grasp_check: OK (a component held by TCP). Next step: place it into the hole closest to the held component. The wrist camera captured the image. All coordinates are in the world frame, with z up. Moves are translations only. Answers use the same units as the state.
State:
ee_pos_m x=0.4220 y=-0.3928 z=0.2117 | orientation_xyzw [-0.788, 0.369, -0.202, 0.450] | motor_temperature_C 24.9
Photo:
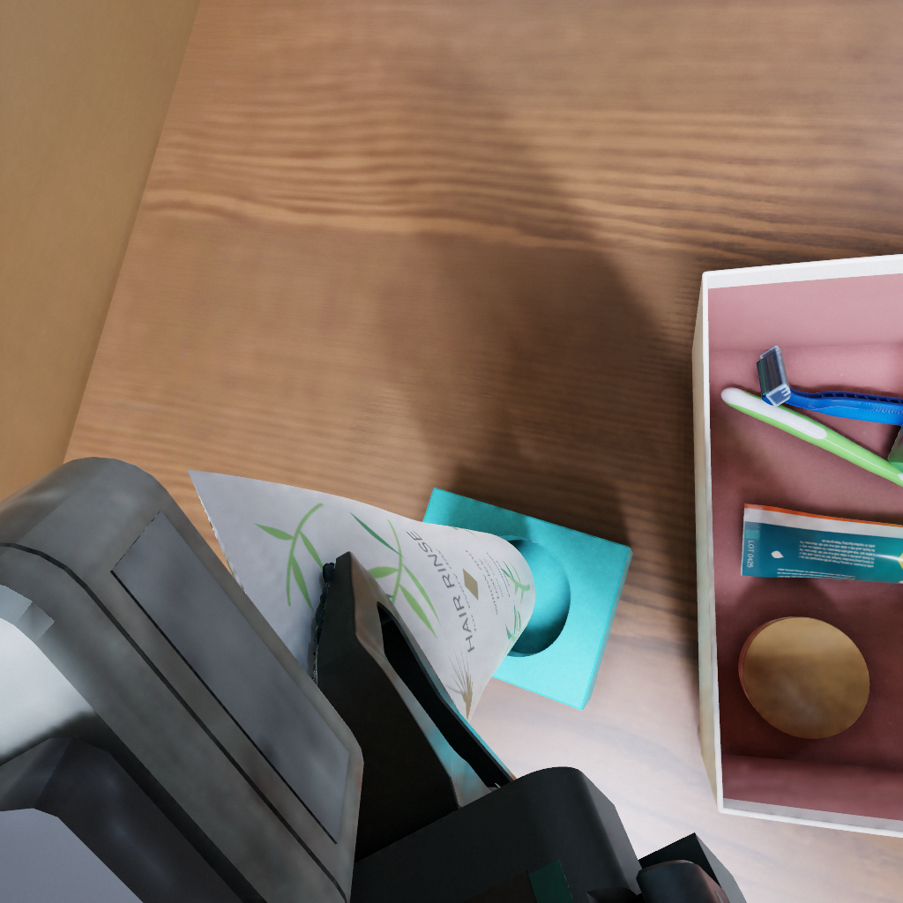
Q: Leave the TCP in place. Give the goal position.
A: x=0.4220 y=-0.3928 z=0.2117
